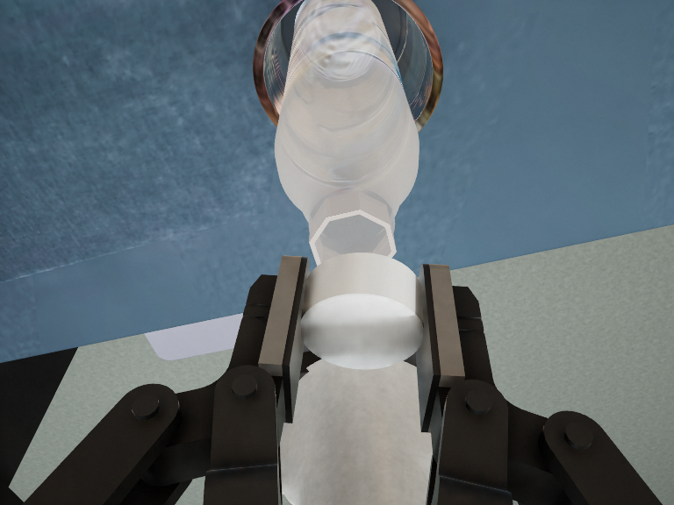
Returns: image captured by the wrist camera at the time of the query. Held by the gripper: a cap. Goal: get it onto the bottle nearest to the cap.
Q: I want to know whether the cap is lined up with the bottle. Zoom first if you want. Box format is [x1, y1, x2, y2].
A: [280, 160, 490, 370]
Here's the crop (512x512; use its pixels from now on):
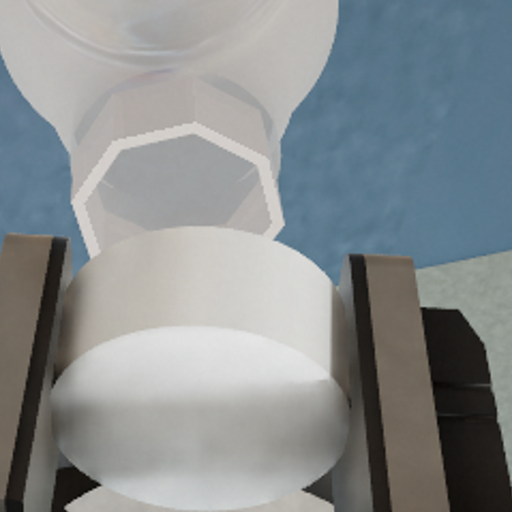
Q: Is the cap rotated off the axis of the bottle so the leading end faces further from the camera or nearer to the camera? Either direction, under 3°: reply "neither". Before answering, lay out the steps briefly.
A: If it were straight, the cap would be seen about 39° from end-on
It's seen about 49° from end-on
Its back end leans 49 - 39 = 10° further from the camera, so its leading end points nearer to the camera
=> nearer
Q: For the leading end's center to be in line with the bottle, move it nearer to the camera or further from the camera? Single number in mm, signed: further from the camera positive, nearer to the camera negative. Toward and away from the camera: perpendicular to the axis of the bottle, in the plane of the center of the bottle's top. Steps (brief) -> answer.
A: Leading end at [202, 326], bottle at [178, 213]
Gap along the axis ≈ 18.7 mm
Pushed straight on, it lands at [194, 225]
Its miss has a component of 13.0 px further from the camera
Scale that way ≈ 6.97 px/mm
Offset = 13.0 / 6.97 = 1.9 mm
=> -1.9
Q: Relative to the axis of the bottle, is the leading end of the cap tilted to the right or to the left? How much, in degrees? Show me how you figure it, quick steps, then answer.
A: Leading end at [202, 326]
10 mm back along its center line: [199, 400]
If it were straight, that would be at [207, 388]
The difference has a component of 9.3 px to the left
At about 9.89 px/mm, that's 9.3 / 9.89 = 0.9 mm
Its back end leans asin(0.9 / 10) = 5° that way, so its leading end points to the right
=> right, 5°
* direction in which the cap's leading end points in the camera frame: [0.07, -0.71, 0.70]
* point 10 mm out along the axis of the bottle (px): [181, 264]
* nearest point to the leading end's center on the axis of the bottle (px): [185, 313]
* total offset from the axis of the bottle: 2.6 mm
